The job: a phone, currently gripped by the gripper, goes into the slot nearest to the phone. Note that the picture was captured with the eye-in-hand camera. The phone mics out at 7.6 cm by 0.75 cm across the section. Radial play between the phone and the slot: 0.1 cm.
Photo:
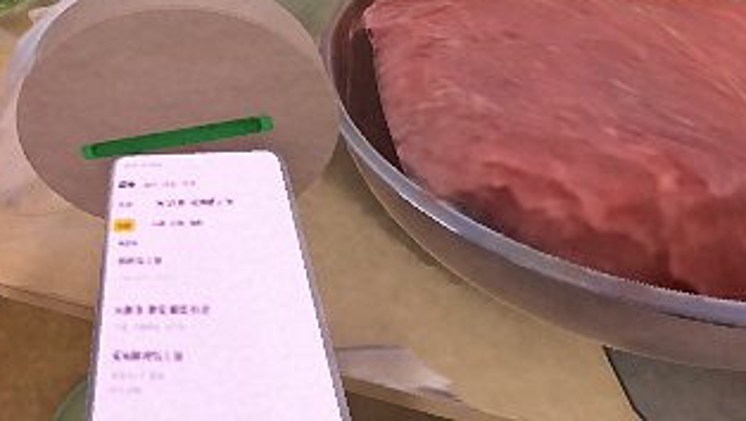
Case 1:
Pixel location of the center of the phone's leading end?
(195, 154)
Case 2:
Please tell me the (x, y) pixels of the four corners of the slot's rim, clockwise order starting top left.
(88, 144), (259, 116), (262, 131), (95, 158)
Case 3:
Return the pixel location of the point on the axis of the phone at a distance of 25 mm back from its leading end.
(198, 202)
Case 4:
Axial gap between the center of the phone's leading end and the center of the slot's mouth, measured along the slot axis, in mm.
2.5 mm
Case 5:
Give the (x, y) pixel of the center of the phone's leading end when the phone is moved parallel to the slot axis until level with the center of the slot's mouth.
(195, 150)
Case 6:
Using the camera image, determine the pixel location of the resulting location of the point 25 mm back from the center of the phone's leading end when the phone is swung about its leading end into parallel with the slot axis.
(198, 203)
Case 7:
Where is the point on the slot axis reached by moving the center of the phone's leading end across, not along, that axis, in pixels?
(173, 142)
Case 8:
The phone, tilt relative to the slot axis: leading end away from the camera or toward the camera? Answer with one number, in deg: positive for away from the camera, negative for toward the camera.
+1
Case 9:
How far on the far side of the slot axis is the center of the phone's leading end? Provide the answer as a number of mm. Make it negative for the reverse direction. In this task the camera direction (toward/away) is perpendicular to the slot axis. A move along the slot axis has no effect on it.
+8.2
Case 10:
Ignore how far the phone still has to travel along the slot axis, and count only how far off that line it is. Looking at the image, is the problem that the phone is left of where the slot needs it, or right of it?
It's right of it.
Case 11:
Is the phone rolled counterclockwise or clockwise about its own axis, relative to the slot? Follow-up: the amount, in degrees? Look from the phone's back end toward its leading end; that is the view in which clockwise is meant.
10 deg clockwise
